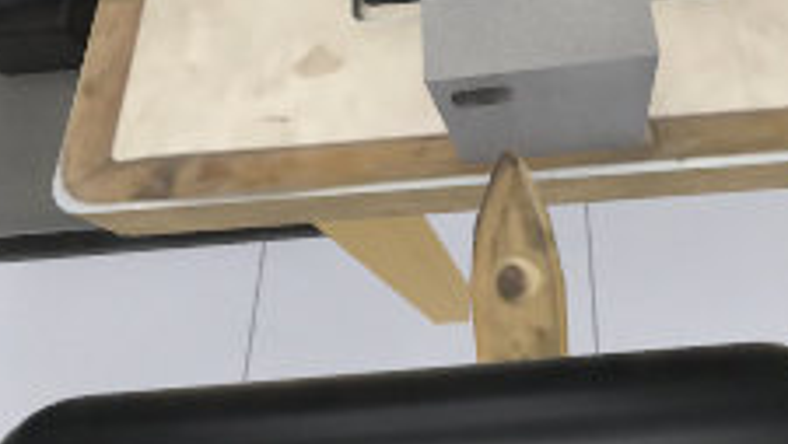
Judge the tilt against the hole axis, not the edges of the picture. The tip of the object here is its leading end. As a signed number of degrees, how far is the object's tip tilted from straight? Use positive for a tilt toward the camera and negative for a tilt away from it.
+4.2°
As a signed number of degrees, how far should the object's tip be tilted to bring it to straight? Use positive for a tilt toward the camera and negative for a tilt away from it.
-4.2°
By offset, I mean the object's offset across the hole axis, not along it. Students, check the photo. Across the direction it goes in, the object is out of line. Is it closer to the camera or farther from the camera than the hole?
Farther
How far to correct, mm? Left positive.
5.1 mm
